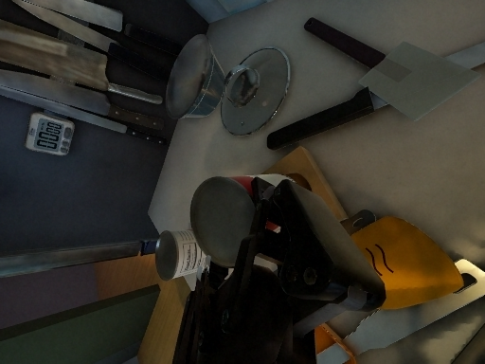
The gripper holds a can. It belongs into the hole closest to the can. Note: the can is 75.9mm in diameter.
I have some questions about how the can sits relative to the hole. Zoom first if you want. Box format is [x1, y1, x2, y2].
[180, 150, 370, 340]
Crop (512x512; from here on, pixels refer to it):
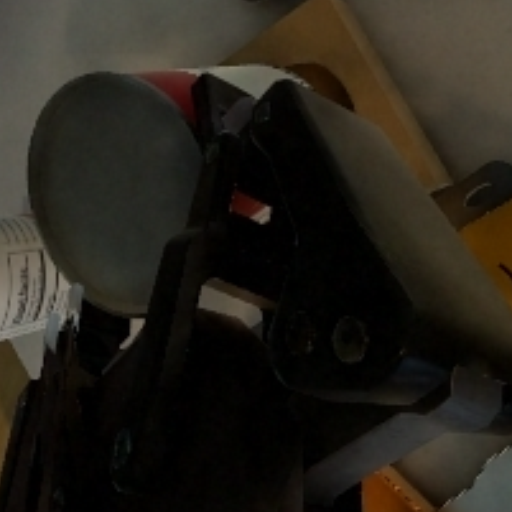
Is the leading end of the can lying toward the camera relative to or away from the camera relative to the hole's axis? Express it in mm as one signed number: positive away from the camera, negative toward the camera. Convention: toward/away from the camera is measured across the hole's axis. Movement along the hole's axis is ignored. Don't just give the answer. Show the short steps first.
Leading end at (257, 138), hole at (282, 130)
Gap along the axis ≈ 14.0 mm
Pushed straight in, it lands at (271, 140)
Its miss has a component of 9.5 px away from the camera
Scale that way ≈ 1.73 px/mm
Offset = 9.5 / 1.73 = 5.5 mm
Answer: 5.5
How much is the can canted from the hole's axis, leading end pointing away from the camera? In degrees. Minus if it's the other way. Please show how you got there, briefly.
Leading end at (257, 138)
50 mm back along its center line: (207, 157)
If it were straight, that would be at (195, 133)
The difference has a component of 12.5 px toward the camera
At about 1.89 px/mm, that's 12.5 / 1.89 = 6.6 mm
Its rear end leans asin(6.6 / 50) = 8° that way, so its leading end points away from the camera
Answer: 8
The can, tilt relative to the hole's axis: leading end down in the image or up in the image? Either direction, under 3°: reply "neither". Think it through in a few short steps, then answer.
Leading end at (257, 138)
50 mm back along its center line: (207, 157)
If it were straight, that would be at (195, 133)
The difference has a component of 22.6 px down in the image
At about 2.4 px/mm, that's 22.6 / 2.4 = 9.4 mm
Its rear end leans asin(9.4 / 50) = 11° that way, so its leading end points up in the image
Answer: Up
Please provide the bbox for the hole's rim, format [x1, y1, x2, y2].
[221, 56, 357, 206]
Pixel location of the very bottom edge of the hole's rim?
(275, 205)
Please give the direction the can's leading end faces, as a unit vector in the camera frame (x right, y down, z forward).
[0.57, -0.07, 0.82]
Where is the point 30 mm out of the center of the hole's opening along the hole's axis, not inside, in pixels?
(250, 126)
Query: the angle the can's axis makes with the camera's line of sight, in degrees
26°
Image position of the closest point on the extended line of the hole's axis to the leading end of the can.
(268, 128)
